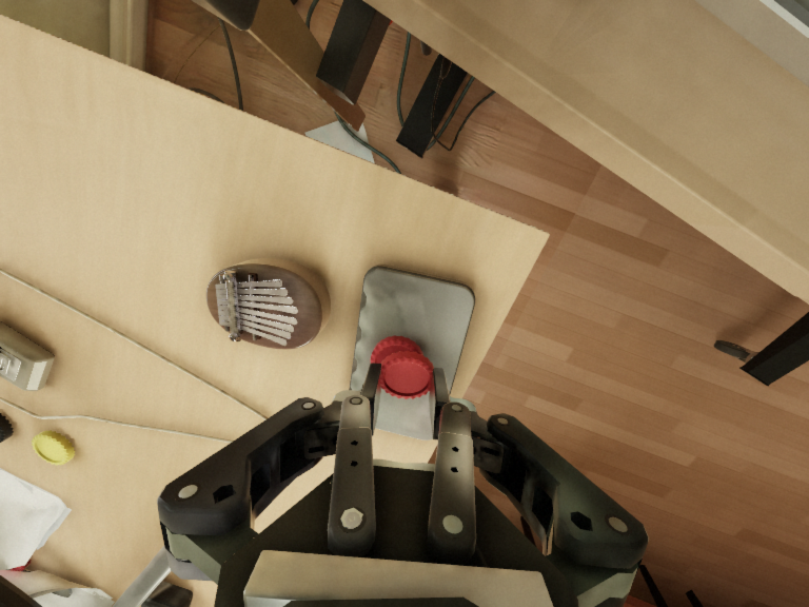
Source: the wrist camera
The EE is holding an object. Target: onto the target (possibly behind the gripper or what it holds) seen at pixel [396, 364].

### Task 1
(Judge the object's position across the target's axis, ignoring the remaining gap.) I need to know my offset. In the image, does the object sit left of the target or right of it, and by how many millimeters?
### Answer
Right of it, 6.7 mm
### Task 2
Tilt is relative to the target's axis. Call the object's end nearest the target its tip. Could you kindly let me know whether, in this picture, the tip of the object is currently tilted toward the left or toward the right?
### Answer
The tip is tilted toward the left.
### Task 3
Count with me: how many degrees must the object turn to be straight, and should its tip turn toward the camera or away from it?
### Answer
11 degrees, away from the camera.
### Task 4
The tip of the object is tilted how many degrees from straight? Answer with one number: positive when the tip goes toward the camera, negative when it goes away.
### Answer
+11°
